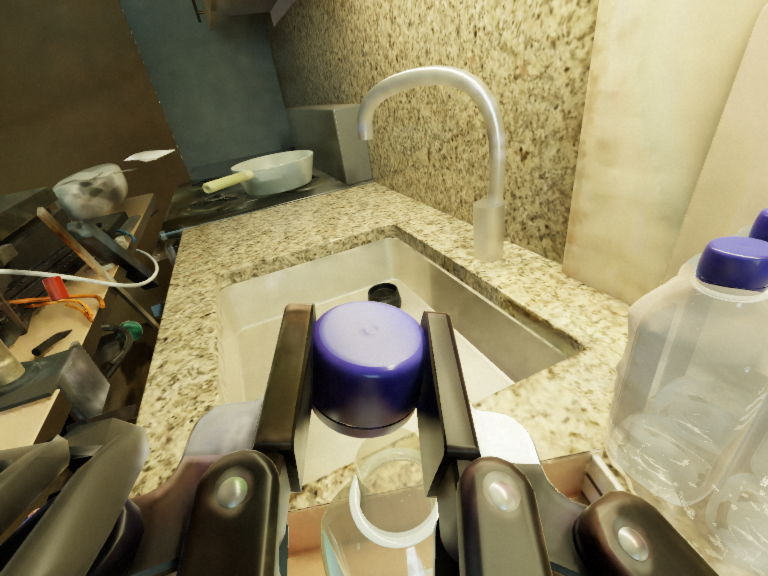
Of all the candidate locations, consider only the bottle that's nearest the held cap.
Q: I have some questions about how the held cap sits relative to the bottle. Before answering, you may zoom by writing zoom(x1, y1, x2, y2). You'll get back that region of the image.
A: zoom(260, 280, 500, 520)
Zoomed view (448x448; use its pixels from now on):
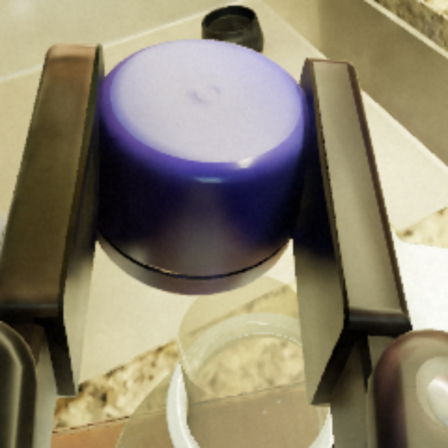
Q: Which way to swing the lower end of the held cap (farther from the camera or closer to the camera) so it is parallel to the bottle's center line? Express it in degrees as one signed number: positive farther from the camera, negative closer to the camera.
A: -5
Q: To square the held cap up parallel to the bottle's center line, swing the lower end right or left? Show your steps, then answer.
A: Lower end at x=193, y=210
20 mm back along its center line: x=205, y=104
If it were straight, that would be at x=167, y=101
The difference has a component of 36.0 px right
At about 7.68 px/mm, that's 36.0 / 7.68 = 4.7 mm
Its rear end leans asin(4.7 / 20) = 14° that way, so its lower end points left
=> right
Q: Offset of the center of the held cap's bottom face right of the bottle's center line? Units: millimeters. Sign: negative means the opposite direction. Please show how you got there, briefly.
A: Lower end at x=193, y=210, bottle at x=244, y=331
Gap along the axis ≈ 29.4 mm
Pushed straight on, it lands at x=222, y=335
Its miss has a component of 22.1 px left
Scale that way ≈ 6.0 px/mm
Offset = 22.1 / 6.0 = 3.7 mm
=> -3.7
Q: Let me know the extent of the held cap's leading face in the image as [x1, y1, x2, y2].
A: [89, 140, 292, 299]
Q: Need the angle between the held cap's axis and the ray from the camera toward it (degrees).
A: 42
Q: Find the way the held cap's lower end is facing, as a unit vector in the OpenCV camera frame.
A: [-0.11, 0.84, 0.53]
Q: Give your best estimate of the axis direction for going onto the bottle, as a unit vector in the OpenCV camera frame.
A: [0.14, 0.86, 0.50]
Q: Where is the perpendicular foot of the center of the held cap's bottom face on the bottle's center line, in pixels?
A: x=218, y=205
